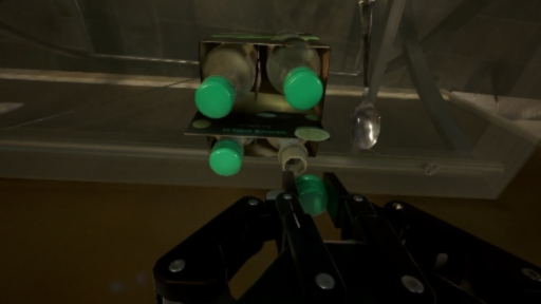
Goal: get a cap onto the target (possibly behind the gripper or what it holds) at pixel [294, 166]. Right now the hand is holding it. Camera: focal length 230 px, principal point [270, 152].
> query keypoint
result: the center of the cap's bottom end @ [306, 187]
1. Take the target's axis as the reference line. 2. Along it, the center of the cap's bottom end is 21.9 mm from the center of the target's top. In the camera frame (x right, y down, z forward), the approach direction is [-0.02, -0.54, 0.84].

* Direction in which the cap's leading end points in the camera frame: [-0.01, -0.55, 0.83]
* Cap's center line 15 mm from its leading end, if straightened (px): [309, 202]
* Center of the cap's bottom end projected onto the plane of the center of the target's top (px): [302, 169]

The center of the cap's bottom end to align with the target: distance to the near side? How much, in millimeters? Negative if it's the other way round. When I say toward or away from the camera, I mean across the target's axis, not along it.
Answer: 5

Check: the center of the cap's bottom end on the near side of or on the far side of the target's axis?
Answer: Far side

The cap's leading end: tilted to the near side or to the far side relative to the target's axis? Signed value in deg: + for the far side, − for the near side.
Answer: -1
